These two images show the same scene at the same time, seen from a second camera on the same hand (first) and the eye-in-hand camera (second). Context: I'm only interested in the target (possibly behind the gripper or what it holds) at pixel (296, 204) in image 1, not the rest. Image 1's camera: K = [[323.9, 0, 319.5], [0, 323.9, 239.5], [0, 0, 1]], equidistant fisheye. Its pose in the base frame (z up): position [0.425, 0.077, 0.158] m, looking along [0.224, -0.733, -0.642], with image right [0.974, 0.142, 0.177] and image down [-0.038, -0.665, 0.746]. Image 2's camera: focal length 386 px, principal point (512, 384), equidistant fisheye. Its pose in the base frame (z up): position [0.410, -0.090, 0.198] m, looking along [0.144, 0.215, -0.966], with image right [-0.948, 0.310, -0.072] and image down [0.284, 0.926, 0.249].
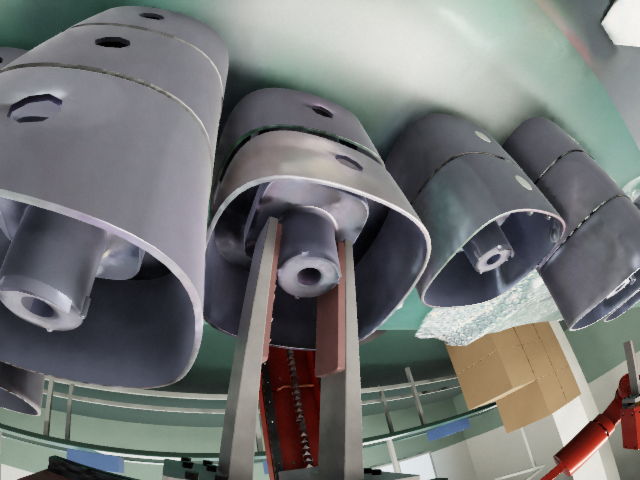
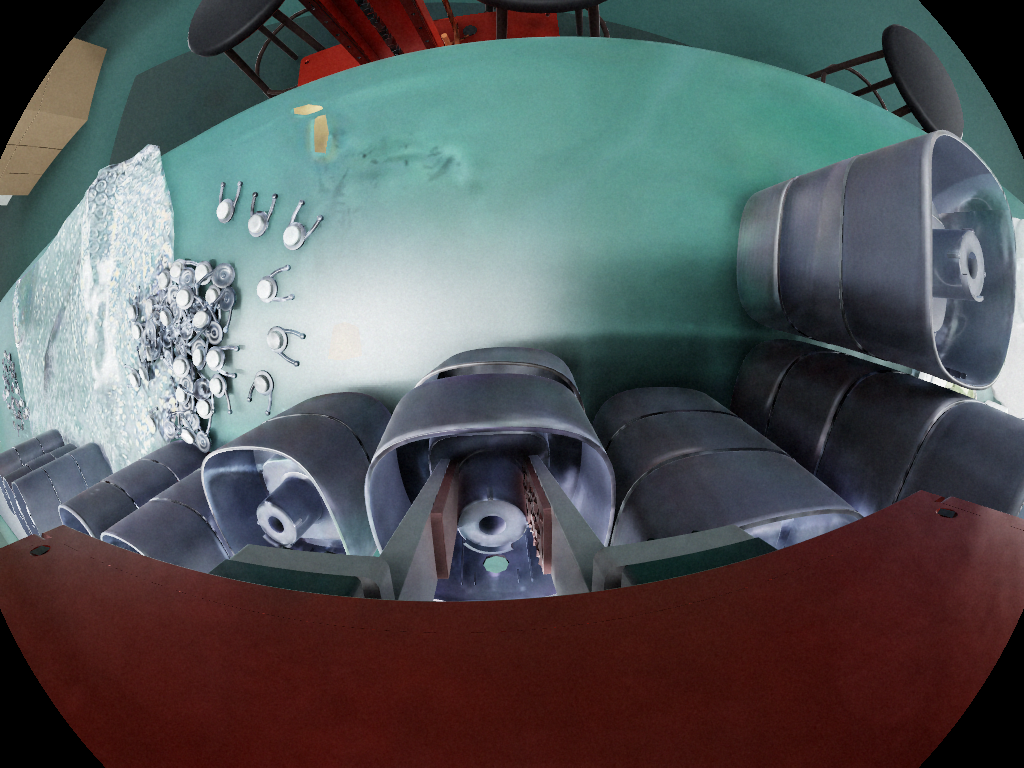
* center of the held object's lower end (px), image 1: (301, 219)
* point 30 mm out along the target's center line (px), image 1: (305, 252)
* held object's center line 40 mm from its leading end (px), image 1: (309, 281)
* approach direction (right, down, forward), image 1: [-0.18, -0.75, 0.64]
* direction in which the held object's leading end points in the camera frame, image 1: [-0.11, -0.61, 0.78]
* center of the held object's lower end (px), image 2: (489, 463)
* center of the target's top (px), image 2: (496, 453)
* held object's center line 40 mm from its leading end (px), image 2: (492, 530)
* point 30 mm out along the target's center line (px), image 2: (487, 486)
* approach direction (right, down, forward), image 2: [0.07, -0.25, 0.97]
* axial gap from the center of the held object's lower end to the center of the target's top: 10 mm
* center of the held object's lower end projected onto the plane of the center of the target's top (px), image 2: (492, 453)
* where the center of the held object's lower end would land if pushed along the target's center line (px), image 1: (298, 205)
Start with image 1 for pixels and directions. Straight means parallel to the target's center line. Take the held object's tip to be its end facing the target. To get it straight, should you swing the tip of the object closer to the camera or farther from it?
closer
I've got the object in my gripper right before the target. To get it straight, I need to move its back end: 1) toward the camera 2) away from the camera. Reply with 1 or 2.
2
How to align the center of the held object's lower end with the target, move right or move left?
left
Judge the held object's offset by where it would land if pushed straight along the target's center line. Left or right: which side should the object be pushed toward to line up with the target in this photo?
left
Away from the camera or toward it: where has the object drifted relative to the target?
Away from it
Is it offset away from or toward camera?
Away
